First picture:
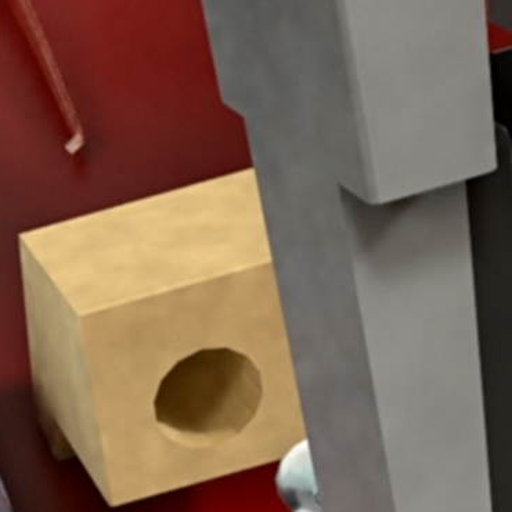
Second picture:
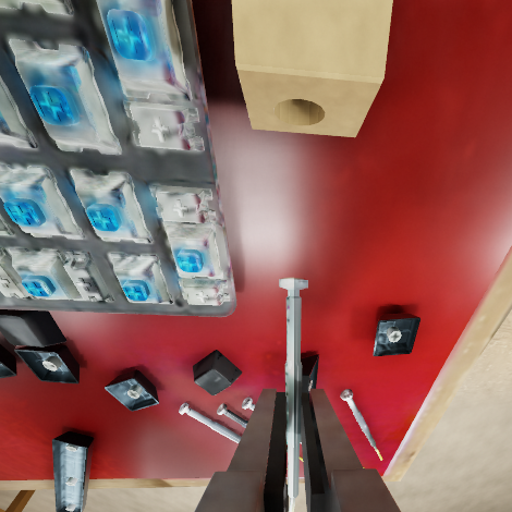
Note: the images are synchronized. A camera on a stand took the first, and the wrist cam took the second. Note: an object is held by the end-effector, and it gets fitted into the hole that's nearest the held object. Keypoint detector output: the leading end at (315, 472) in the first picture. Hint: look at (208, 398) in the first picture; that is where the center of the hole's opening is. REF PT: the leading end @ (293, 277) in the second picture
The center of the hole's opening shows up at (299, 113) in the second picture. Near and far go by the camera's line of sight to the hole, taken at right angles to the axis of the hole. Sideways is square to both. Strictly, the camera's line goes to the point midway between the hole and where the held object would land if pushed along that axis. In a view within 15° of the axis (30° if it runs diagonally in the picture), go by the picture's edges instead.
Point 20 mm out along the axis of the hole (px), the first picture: (284, 492)
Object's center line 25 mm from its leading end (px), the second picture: (292, 377)
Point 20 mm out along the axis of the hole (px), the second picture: (297, 225)
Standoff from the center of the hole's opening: 31.7 mm
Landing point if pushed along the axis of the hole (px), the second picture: (295, 88)
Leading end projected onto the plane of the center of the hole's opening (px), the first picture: (187, 322)
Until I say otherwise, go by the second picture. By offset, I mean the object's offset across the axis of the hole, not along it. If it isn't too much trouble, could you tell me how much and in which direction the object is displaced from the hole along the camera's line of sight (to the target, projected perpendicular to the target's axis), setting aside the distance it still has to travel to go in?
8.9 mm toward the camera
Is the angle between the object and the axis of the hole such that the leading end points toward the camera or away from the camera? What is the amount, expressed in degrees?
3° away
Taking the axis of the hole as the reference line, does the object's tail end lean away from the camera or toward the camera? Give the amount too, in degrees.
3° toward
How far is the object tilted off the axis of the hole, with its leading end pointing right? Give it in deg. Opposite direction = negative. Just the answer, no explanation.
0
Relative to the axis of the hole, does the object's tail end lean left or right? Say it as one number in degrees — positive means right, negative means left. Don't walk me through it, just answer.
0
